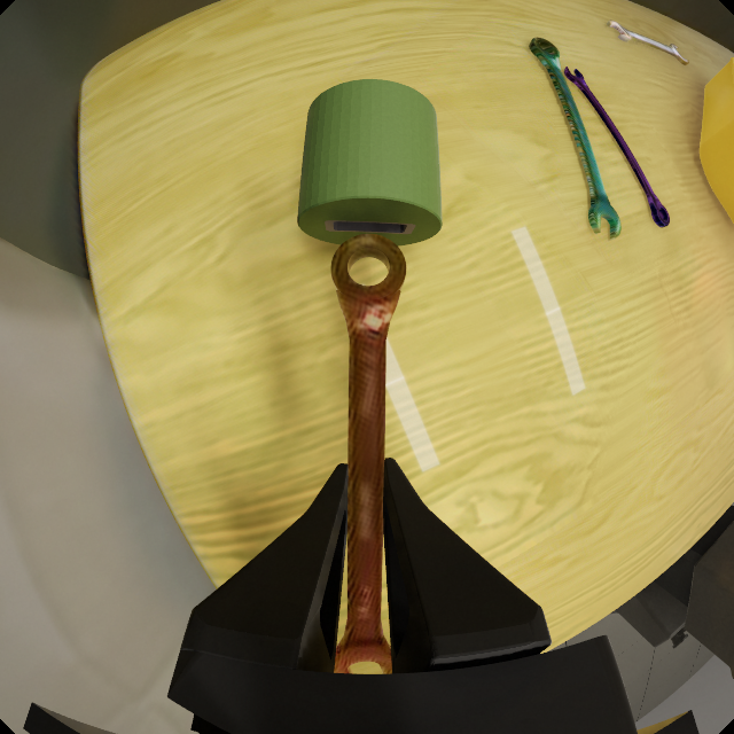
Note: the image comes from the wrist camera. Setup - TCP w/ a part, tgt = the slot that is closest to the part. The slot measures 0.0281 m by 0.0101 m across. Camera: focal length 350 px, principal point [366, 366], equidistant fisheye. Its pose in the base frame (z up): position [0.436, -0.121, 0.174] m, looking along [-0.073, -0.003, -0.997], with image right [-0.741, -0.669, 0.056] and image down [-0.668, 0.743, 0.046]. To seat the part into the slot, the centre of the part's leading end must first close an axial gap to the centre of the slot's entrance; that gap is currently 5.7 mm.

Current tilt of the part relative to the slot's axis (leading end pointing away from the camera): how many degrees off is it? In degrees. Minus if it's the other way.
+8
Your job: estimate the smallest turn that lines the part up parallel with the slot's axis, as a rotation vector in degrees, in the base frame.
[-6, -5, 0]
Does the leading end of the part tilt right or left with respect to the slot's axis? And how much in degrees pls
0 deg
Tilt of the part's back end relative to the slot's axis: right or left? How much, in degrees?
0 deg
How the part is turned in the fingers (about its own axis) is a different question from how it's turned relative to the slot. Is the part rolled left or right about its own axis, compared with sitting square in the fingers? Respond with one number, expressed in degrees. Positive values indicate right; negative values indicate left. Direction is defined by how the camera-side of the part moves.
-1
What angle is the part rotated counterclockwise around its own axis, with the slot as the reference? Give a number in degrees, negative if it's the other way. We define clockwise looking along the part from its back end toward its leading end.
+4
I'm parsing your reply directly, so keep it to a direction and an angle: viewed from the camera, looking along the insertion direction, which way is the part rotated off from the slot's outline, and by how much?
counterclockwise 4°
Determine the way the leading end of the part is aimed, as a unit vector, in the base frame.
[0.65, -0.75, -0.14]
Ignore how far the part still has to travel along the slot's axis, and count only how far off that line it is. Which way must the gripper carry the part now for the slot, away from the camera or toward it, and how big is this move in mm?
Away from the camera, 4 mm.
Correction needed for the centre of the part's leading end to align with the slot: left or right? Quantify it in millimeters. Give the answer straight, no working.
0 mm
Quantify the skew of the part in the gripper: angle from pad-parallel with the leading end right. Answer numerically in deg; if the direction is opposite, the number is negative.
0
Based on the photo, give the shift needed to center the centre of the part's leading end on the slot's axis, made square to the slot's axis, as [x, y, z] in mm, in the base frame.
[-0.2, -0.2, -3.8]
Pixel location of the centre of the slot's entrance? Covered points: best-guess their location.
[369, 227]
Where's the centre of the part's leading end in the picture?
[369, 237]
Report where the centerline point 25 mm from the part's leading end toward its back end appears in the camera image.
[368, 300]
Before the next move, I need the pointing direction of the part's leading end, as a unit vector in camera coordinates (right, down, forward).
[0.01, -1.00, 0.10]
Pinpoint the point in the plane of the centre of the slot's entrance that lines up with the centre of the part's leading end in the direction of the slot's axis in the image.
[369, 223]
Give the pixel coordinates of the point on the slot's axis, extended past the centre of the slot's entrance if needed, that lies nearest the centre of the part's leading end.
[369, 240]
